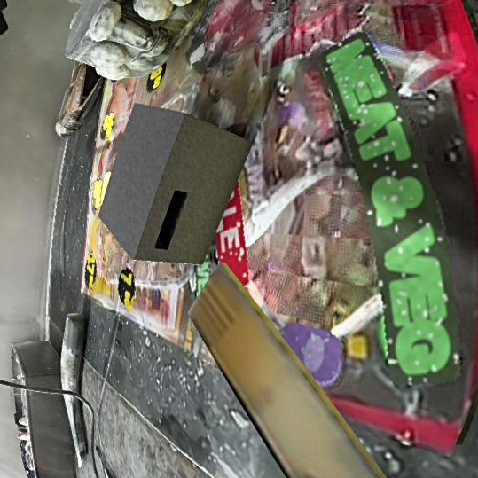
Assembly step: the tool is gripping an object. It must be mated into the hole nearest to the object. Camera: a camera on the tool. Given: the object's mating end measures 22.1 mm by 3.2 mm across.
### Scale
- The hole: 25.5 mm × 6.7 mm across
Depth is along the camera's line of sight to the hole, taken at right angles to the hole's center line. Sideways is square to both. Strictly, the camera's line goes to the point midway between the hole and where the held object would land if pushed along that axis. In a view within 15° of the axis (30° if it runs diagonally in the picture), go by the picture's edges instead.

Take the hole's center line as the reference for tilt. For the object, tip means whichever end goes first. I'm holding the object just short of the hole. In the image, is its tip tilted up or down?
Up
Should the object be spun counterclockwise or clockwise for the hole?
Counterclockwise
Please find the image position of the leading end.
(204, 287)
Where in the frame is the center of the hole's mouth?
(170, 220)
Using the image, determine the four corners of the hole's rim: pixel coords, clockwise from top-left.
(174, 189), (188, 192), (167, 249), (154, 248)
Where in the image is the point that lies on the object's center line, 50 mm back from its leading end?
(290, 414)
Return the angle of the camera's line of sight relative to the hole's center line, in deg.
38 degrees
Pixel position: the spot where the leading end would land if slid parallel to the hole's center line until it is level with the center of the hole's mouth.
(159, 242)
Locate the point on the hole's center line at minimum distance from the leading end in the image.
(220, 261)
